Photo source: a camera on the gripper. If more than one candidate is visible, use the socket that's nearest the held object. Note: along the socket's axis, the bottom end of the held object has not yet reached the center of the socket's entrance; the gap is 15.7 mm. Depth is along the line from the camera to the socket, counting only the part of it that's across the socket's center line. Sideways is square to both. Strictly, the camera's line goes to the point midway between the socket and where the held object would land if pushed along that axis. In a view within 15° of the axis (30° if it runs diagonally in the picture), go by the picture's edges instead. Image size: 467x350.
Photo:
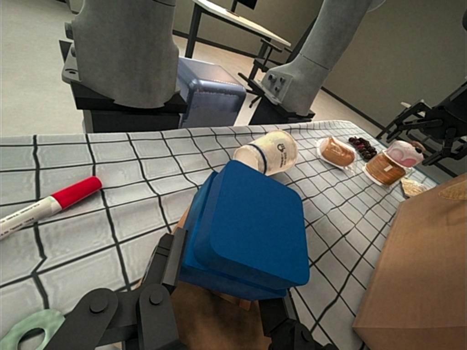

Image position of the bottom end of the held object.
(220, 243)
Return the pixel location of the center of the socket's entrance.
(223, 250)
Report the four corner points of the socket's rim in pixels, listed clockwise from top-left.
(203, 206), (263, 236), (249, 311), (167, 270)
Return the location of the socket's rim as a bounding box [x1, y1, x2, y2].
[167, 206, 263, 311]
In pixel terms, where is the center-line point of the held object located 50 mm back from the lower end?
(258, 219)
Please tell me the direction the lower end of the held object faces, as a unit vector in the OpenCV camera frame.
[-0.49, 0.52, 0.70]
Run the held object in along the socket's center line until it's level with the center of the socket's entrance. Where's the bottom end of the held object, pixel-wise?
(214, 251)
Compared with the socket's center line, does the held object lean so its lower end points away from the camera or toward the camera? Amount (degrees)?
Away, 3°
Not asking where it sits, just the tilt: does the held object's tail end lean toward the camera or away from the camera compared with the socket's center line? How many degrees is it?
Toward, 3°
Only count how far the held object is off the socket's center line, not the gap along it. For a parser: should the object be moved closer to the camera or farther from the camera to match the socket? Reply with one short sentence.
It should be moved farther from the camera.
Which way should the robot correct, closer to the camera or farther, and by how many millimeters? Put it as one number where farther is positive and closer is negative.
+5.8 mm
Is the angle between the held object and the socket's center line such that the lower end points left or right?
Left
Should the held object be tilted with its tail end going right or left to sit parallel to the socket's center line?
Left
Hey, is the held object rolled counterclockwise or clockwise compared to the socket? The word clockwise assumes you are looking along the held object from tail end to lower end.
Counterclockwise
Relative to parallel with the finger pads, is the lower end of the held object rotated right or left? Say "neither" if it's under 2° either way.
neither
